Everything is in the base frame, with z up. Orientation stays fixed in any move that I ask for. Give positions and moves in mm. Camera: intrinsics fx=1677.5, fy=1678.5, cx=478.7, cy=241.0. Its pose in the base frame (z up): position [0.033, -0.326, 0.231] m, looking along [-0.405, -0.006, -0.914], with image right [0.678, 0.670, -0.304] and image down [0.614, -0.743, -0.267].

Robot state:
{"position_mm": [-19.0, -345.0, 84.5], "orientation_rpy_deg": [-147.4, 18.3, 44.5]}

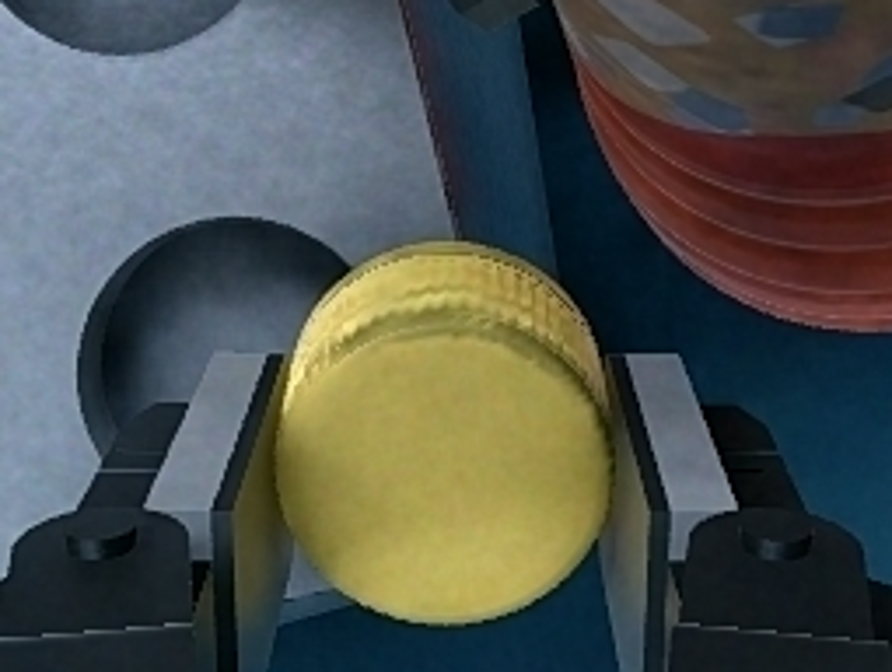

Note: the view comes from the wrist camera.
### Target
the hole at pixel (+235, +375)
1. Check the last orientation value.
[-147.4, 18.3, 44.5]
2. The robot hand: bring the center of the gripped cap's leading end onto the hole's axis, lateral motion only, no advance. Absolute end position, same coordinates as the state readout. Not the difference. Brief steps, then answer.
Now at [-19.0, -345.0, 84.5]
Move by [-15.2, -14.6, 7.1]
x: -19.0 - 15.2 = -34.2
y: -345.0 - 14.6 = -359.6
z: 84.5 + 7.1 = 91.6
Answer: [-34.2, -359.6, 91.6]
